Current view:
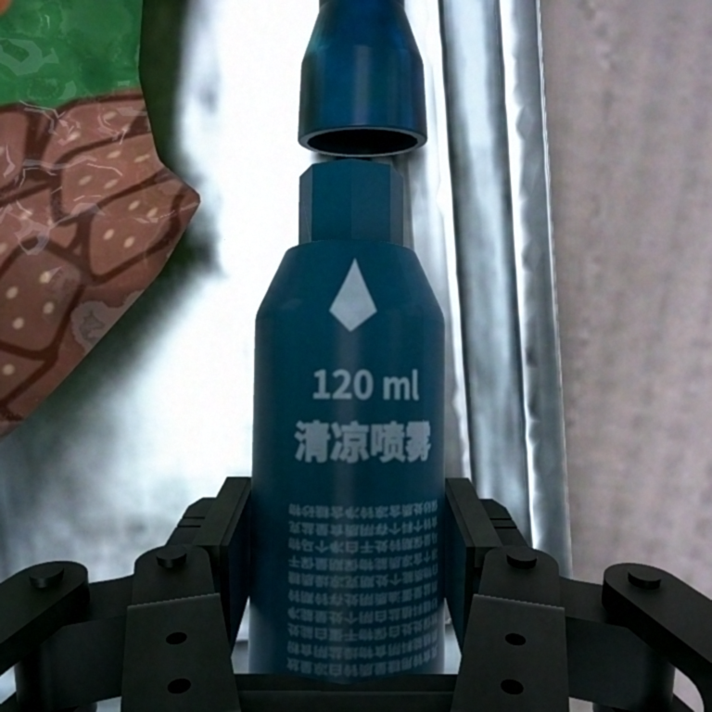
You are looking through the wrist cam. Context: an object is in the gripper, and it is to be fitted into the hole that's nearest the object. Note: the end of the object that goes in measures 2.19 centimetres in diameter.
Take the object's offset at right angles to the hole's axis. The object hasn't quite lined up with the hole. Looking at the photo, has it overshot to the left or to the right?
It has overshot to the left.

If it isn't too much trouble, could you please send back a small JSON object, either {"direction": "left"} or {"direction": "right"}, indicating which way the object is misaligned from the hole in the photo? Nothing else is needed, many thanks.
{"direction": "left"}

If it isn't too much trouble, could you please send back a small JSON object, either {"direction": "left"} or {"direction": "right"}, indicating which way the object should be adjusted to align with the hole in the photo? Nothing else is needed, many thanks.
{"direction": "right"}

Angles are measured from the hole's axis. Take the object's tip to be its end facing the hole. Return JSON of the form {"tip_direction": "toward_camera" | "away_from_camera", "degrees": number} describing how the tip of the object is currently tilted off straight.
{"tip_direction": "away_from_camera", "degrees": 8.8}

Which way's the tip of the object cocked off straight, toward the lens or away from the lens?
Away

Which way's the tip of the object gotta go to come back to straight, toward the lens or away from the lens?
Toward
